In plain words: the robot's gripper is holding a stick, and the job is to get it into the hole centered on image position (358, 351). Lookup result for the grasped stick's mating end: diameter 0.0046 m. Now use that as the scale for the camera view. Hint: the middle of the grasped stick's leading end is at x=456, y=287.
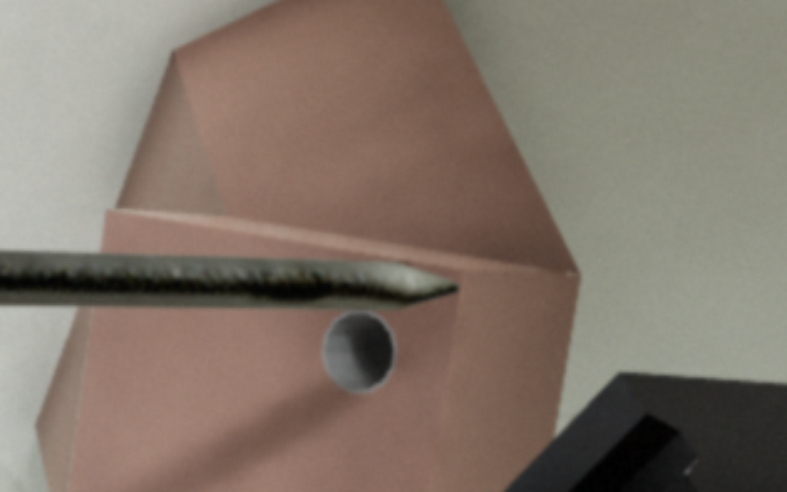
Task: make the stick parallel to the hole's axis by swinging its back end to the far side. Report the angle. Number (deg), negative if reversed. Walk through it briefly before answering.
Leading end at x=456, y=287
50 mm back along its center line: x=38, y=279
If it were straight, that would be at x=130, y=276
The difference has a component of 101.6 px to the far side
At about 9.69 px/mm, that's 101.6 / 9.69 = 10.5 mm
Its back end leans asin(10.5 / 50) = 12° that way, so its leading end points to the near side
Answer: -12
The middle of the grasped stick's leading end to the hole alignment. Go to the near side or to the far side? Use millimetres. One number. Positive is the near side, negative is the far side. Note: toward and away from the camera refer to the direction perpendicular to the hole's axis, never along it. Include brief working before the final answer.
Leading end at x=456, y=287, hole at x=358, y=351
Gap along the axis ≈ 9.3 mm
Pushed straight in, it lands at x=504, y=289
Its miss has a component of 144.7 px to the near side
Scale that way ≈ 8.87 px/mm
Offset = 144.7 / 8.87 = 16.3 mm
Answer: -16.3
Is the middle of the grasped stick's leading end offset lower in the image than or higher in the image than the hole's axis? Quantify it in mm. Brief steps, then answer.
Leading end at x=456, y=287, hole at x=358, y=351
Gap along the axis ≈ 9.3 mm
Pushed straight in, it lands at x=504, y=289
Its miss has a component of 64.0 px toward the top of the picture
Scale that way ≈ 9.96 px/mm
Offset = 64.0 / 9.96 = 6.4 mm
Answer: 6.4 mm higher
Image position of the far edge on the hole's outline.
x=325, y=350
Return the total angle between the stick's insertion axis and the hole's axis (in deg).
12
